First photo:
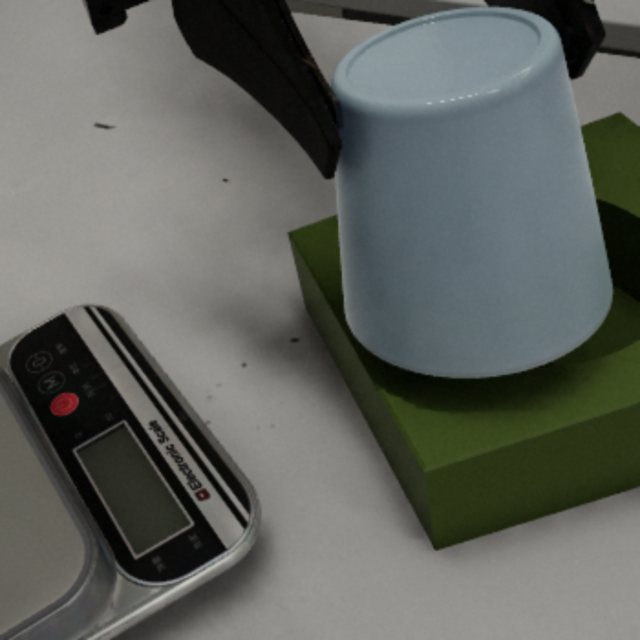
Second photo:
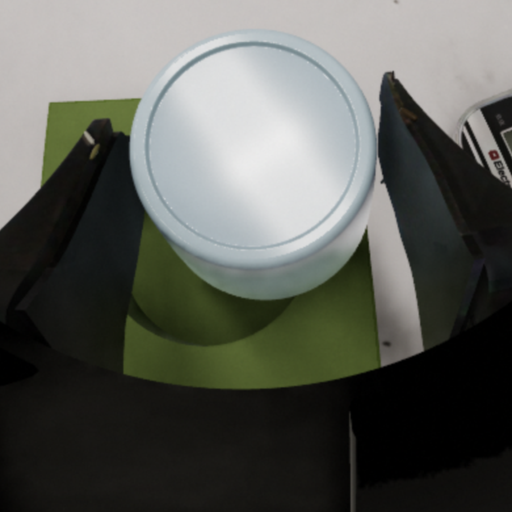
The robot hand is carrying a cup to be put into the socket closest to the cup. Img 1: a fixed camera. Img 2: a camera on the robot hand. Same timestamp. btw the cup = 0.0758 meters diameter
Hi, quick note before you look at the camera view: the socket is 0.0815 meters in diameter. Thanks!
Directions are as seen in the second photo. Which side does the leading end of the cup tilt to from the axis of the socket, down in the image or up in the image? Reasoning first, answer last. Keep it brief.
Leading end at [265, 193]
50 mm back along its center line: [258, 167]
If it were straight, that would be at [258, 145]
The difference has a component of 21.0 px down in the image
At about 3.48 px/mm, that's 21.0 / 3.48 = 6.0 mm
Its upper end leans asin(6.0 / 50) = 7° that way, so its leading end points up in the image
Answer: up
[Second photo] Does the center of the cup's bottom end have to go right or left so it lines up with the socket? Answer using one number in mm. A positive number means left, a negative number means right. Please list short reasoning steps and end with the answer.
Leading end at [265, 193], socket at [202, 236]
Gap along the axis ≈ 12.7 mm
Pushed straight in, it lands at [266, 201]
Its miss has a component of 63.5 px right
Scale that way ≈ 2.7 px/mm
Offset = 63.5 / 2.7 = 23.5 mm
Answer: 23.5
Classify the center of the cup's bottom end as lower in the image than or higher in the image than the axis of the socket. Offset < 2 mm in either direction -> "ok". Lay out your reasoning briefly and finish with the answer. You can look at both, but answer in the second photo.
Leading end at [265, 193], socket at [202, 236]
Gap along the axis ≈ 12.7 mm
Pushed straight in, it lands at [266, 201]
Its miss has a component of 35.5 px up in the image
Scale that way ≈ 2.6 px/mm
Offset = 35.5 / 2.6 = 13.7 mm
Answer: higher
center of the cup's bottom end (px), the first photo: [470, 293]
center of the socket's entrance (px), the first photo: [528, 271]
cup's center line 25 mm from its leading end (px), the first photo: [461, 227]
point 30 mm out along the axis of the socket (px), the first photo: [526, 201]
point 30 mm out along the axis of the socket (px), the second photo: [189, 219]
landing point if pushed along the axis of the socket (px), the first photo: [472, 321]
